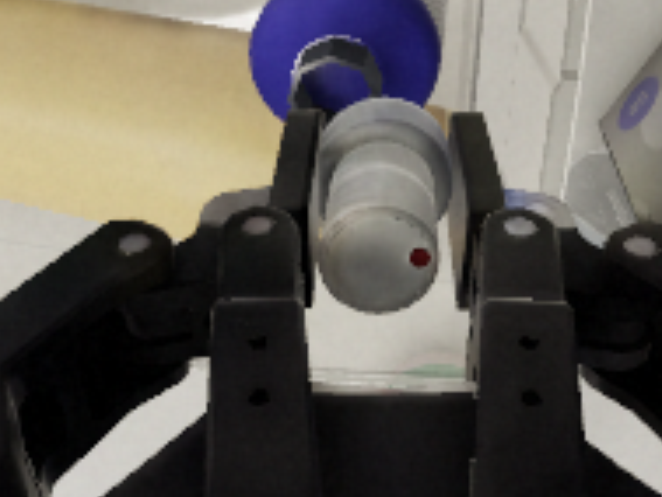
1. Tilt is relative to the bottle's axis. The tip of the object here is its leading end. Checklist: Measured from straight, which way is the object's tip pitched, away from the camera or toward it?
The tip is pitched 13° away from the camera.
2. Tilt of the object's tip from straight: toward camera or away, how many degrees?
Away, 13°
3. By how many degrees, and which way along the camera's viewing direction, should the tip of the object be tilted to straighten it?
13° toward the camera
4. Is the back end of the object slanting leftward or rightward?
It slants rightward.
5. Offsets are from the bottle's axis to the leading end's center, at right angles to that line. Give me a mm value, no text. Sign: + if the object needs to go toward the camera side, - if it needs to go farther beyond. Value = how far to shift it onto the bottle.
-2.4
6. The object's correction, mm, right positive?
-13.1 mm
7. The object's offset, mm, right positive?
13.1 mm
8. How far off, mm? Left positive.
-13.1 mm
